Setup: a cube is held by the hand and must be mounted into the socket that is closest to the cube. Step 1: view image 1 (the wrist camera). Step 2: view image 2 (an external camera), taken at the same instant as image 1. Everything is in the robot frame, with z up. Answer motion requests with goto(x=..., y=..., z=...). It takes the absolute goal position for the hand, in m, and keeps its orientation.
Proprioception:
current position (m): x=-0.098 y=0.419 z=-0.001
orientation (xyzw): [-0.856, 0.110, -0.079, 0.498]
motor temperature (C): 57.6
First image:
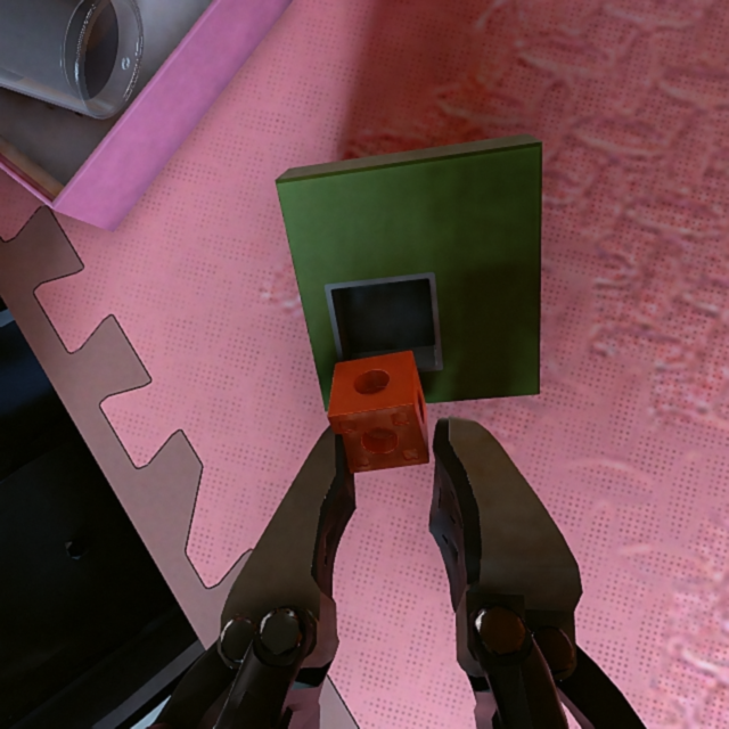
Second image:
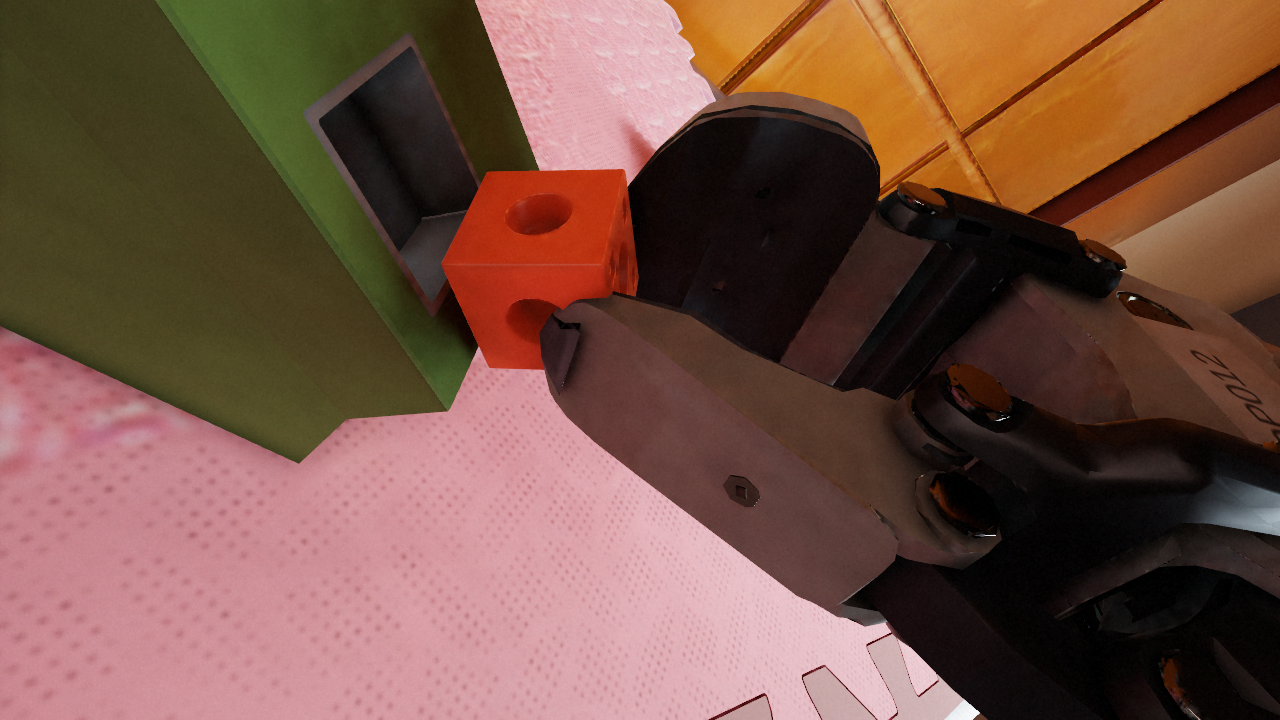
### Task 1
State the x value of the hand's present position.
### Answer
-0.098 m
